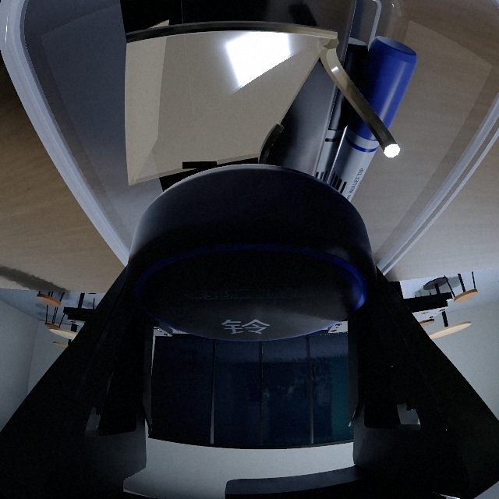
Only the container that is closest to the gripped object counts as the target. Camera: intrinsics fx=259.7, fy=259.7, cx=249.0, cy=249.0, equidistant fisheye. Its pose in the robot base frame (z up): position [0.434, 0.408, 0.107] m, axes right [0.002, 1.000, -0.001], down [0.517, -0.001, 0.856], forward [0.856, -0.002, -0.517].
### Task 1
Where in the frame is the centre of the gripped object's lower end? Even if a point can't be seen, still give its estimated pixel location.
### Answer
(250, 255)
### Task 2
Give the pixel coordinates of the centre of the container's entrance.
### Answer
(265, 248)
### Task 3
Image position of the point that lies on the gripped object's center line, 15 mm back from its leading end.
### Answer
(251, 295)
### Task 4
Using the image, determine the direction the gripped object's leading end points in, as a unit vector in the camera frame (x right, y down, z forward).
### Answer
[-0.01, -0.83, 0.56]
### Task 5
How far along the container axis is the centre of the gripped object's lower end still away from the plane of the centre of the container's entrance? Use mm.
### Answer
4 mm
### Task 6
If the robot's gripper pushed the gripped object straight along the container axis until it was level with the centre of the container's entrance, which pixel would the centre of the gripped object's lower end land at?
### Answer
(250, 246)
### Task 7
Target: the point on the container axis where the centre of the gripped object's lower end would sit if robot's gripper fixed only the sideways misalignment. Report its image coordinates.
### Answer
(265, 257)
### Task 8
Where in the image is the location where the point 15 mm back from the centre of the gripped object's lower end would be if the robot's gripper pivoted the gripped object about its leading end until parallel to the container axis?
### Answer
(250, 296)
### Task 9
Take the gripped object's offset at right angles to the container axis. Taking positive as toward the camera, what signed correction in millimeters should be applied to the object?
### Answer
-2 mm
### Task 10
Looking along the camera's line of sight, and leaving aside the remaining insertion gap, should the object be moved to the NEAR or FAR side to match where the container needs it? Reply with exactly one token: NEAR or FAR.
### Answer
FAR
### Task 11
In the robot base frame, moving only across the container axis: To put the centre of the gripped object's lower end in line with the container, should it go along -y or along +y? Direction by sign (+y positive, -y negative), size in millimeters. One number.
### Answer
+5
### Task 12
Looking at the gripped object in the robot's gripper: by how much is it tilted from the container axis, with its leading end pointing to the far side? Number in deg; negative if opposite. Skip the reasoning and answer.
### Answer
+3
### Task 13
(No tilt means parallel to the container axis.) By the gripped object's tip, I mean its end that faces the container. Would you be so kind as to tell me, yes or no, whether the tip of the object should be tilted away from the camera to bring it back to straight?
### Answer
No
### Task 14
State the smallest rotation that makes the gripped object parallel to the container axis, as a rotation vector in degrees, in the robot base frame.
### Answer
[0, 3, 0]
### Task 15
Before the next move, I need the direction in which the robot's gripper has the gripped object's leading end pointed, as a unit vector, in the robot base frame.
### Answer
[0.05, -0.01, -1.00]
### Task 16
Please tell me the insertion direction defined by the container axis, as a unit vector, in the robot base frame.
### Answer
[0.00, 0.00, -1.00]
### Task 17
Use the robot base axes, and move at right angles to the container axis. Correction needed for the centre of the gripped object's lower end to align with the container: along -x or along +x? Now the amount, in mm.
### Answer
1 mm +x
